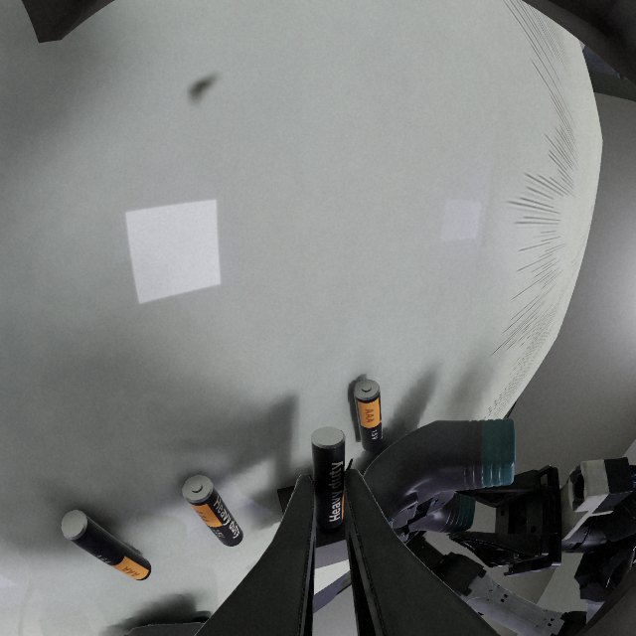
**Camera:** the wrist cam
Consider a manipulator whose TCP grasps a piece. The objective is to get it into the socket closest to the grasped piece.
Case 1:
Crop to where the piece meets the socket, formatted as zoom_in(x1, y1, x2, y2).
zoom_in(290, 470, 400, 580)
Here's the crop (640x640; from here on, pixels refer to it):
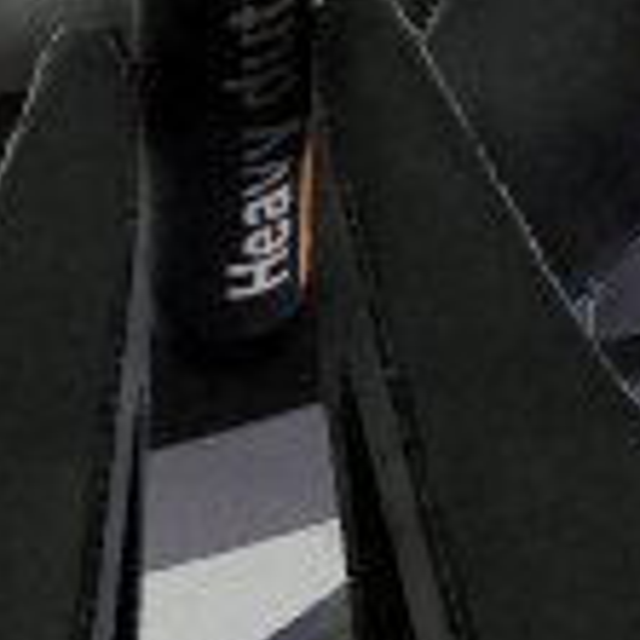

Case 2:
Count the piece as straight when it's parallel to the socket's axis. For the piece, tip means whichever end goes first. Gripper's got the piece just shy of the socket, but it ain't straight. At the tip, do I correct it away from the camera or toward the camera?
Away

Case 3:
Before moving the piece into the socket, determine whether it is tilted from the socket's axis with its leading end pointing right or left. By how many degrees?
right, 1°
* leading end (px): [228, 291]
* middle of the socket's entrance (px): [228, 302]
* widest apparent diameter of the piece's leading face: 150 px
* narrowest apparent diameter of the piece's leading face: 115 px
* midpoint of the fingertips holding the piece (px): [223, 75]
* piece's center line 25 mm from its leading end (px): [224, 51]
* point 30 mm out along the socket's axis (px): [231, 97]
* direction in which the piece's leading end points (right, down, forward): [0.03, 0.95, 0.32]
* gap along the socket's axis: 1.3 mm
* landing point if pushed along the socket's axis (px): [228, 298]
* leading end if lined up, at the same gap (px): [228, 295]
